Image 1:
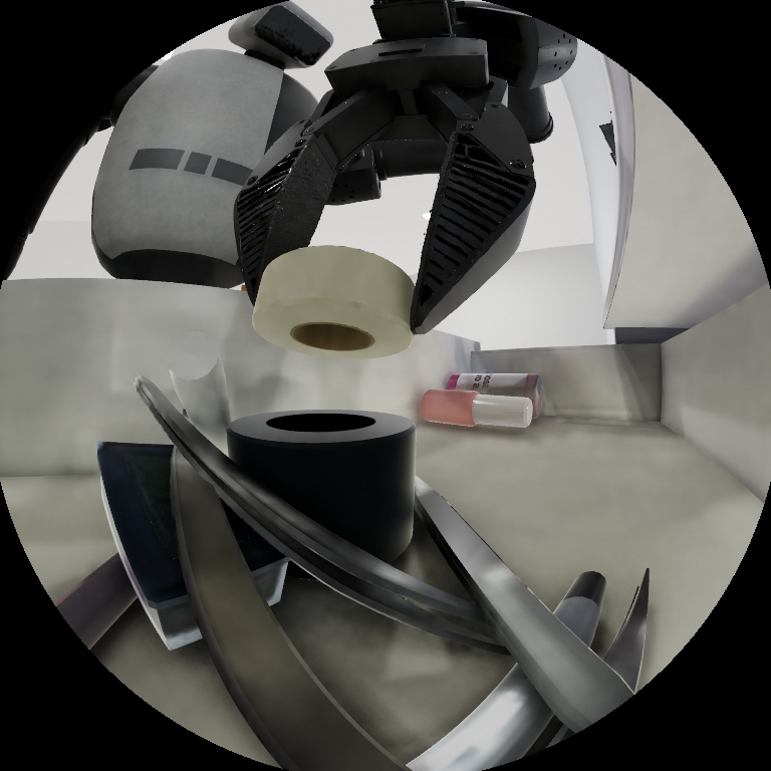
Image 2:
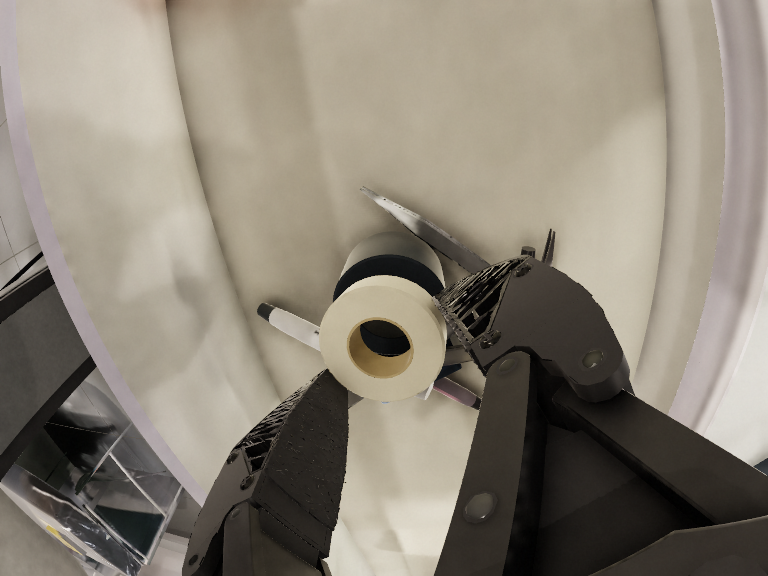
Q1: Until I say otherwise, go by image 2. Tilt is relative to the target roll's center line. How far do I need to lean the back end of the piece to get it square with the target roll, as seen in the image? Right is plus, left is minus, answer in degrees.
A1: 7.9°
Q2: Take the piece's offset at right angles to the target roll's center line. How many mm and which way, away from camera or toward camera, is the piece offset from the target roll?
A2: 3.5 mm toward the camera.
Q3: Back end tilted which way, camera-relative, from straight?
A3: Toward the camera.
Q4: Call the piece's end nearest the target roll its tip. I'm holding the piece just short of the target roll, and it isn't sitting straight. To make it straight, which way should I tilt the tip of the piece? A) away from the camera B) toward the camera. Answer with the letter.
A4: B
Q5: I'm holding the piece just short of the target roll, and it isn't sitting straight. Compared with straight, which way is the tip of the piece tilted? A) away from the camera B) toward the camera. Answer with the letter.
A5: A
